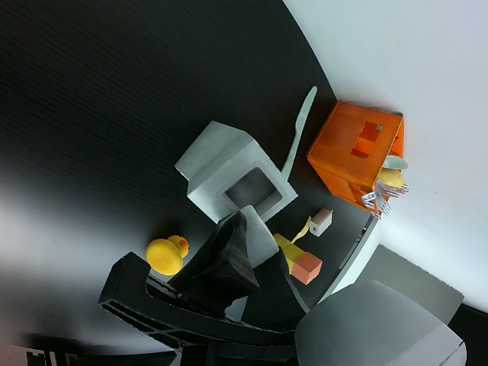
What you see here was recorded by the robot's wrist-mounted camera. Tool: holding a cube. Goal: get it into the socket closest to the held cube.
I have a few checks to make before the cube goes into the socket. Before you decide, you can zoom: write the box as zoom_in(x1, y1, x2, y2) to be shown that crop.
zoom_in(180, 130, 350, 300)
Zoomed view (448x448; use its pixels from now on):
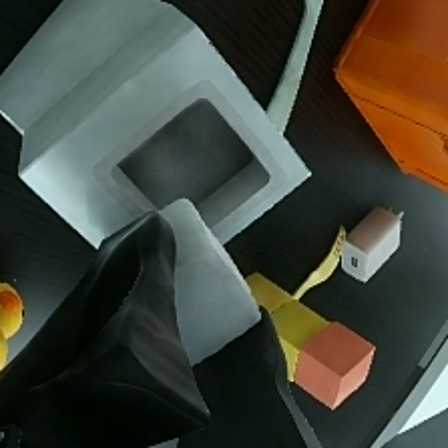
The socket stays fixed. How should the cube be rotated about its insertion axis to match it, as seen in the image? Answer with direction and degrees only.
counterclockwise 7.5 degrees
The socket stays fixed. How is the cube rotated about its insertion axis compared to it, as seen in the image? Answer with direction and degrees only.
clockwise 7.5 degrees
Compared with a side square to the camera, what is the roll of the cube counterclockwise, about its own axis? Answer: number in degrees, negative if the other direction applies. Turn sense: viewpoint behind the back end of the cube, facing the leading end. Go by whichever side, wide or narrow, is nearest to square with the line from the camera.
11.5
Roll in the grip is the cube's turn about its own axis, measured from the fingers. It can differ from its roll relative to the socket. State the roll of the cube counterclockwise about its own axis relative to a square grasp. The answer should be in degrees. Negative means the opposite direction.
-9.5
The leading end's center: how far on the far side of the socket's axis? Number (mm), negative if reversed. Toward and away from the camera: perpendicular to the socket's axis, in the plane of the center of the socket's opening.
19.3
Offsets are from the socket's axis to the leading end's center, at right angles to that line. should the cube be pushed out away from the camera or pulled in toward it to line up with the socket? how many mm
pulled in toward the camera, 19.3 mm
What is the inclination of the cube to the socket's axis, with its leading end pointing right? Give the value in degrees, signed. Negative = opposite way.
-3.6
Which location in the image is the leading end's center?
(166, 262)
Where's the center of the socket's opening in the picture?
(193, 176)
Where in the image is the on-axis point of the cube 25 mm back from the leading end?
(187, 309)
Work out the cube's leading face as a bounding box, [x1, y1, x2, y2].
[89, 191, 237, 325]
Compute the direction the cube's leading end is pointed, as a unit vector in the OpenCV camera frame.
[-0.23, -0.32, 0.92]
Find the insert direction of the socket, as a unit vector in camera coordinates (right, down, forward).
[-0.18, -0.37, 0.91]
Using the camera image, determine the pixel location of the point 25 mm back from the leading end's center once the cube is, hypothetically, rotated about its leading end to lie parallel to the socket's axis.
(183, 314)
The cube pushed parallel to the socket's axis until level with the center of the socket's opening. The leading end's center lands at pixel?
(161, 247)
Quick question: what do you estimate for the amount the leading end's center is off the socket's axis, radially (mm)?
25.6 mm
